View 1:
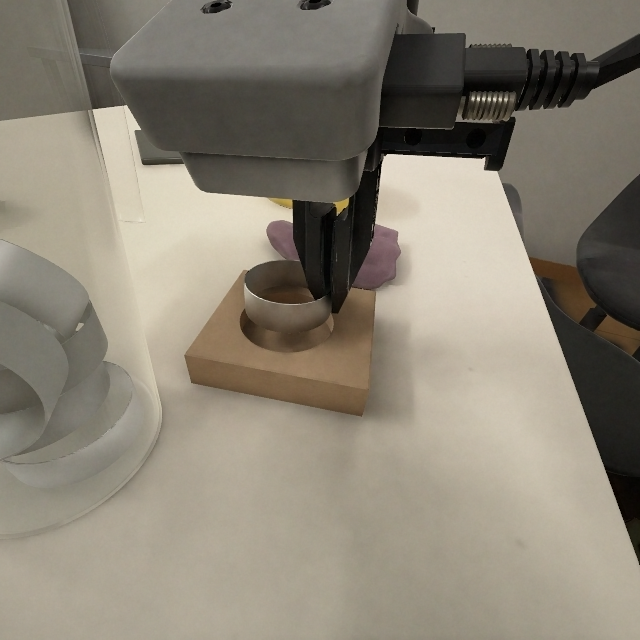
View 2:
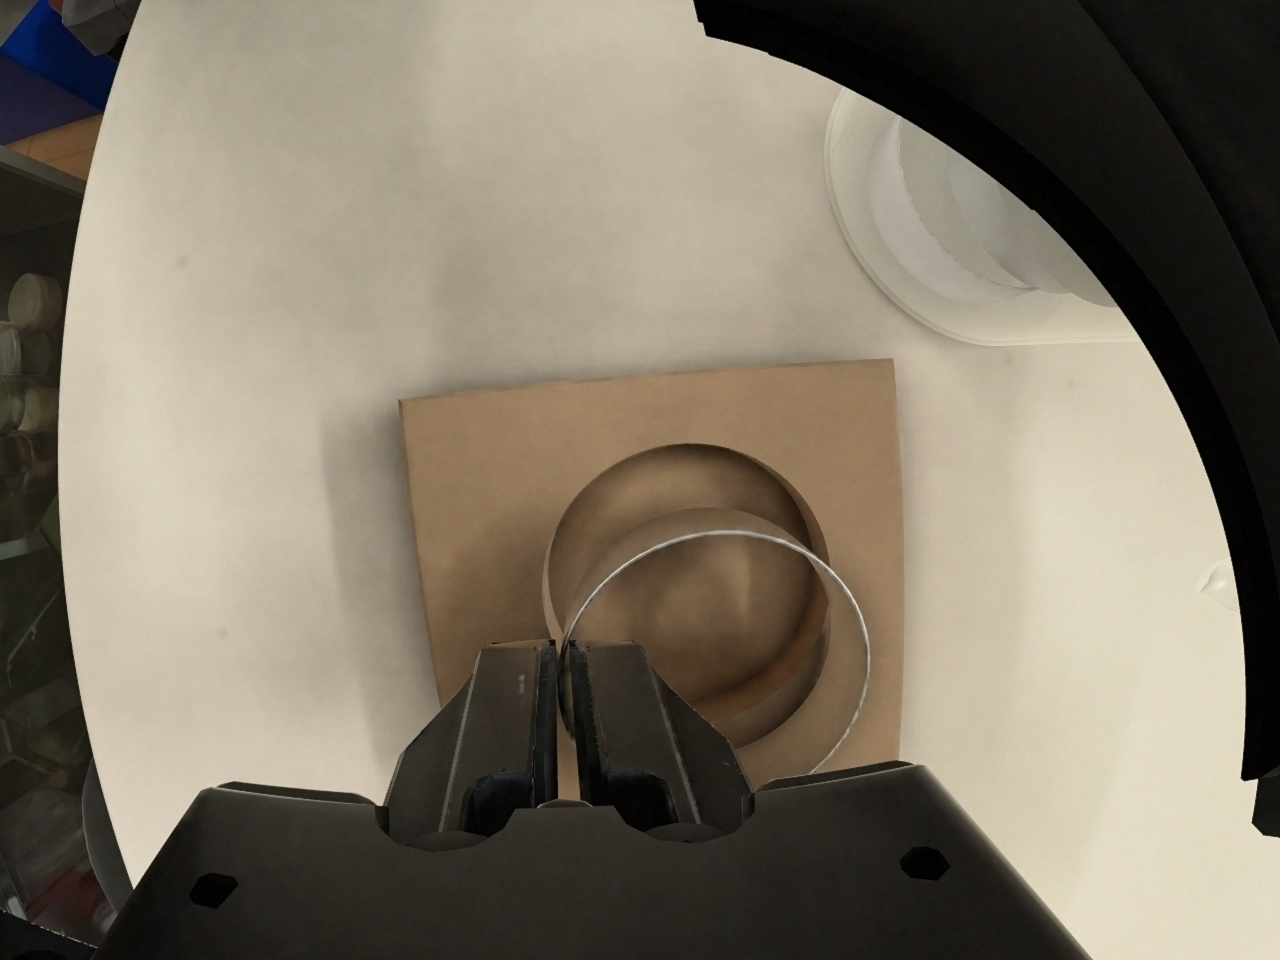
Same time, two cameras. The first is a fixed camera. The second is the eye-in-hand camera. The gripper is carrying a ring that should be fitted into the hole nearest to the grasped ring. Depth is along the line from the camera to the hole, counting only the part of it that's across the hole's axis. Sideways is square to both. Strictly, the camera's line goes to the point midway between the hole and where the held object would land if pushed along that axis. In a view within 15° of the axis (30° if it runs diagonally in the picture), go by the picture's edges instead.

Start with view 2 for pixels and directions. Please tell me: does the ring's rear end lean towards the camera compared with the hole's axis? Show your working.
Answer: If it were straight, the ring would be seen about 20° from end-on
It's seen about 24° from end-on
Its rear end leans 24 - 20 = 4° away from the camera, so its leading end points towards the camera
So: No
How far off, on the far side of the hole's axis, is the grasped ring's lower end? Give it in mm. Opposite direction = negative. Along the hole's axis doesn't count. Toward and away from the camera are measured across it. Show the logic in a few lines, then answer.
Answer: View 2: leading end at (702, 642), hole at (689, 591)
View 1: leading end at (288, 306), hole at (287, 319)
Let g be the gap along the axis, d the offset away from view 2's camera, and s the offset to the right in view 2
s ≈ -1.1 mm
In view 2 it looks 9.1 mm out along the axis: 0.27 g + 0.96 d + 0.02 s = 9.1
In view 1 it looks 7.0 mm out along the axis: 0.77 g + 0.64 d - 0.04 s = 7.0
Solving: g = 1.5 mm, d = 9.1 mm
So: 9.1
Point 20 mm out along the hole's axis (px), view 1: (288, 288)
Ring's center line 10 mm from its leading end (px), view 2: (711, 666)
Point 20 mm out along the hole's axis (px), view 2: (704, 626)
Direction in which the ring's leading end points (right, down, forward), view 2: [-0.05, -0.14, 0.99]
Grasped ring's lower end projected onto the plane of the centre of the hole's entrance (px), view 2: (701, 639)
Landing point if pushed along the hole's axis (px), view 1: (288, 309)
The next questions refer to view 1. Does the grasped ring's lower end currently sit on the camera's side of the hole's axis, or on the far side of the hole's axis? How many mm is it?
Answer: 9.1 mm to the far side
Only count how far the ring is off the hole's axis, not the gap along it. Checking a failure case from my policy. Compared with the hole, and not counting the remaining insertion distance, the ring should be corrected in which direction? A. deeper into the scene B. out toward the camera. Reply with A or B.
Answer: B
